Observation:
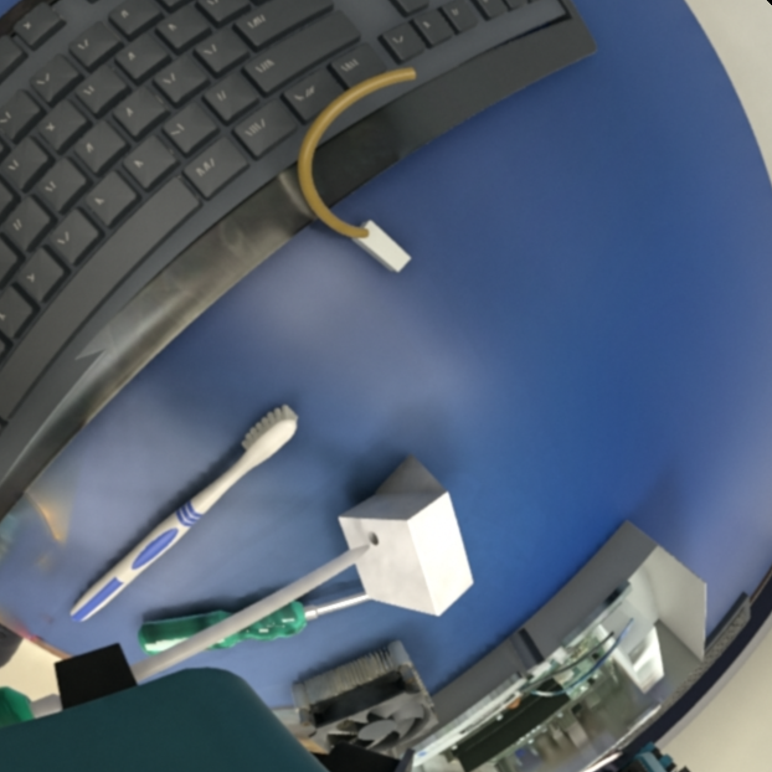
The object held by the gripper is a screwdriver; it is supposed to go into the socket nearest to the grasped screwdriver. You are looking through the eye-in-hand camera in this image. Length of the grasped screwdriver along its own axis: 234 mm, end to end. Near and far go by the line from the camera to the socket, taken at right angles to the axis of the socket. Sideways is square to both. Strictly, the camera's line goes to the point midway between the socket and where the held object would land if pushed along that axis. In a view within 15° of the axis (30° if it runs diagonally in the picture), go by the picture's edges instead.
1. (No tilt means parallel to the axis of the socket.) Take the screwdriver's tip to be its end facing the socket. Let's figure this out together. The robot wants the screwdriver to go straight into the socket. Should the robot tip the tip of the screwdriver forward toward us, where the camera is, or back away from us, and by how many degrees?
Forward toward us, 7 degrees.
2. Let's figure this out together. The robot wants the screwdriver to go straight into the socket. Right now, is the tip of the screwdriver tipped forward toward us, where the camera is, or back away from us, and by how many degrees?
Back away from us, 7 degrees.
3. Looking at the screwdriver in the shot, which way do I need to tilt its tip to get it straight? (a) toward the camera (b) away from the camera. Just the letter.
a
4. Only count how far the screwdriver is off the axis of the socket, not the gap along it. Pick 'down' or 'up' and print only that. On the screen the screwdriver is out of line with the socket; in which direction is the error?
down
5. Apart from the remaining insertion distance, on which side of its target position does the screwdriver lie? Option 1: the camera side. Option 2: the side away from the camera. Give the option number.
2
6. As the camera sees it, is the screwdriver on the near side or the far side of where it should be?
the far side
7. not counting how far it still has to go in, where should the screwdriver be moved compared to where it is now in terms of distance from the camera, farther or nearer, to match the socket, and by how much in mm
nearer, 5.0 mm
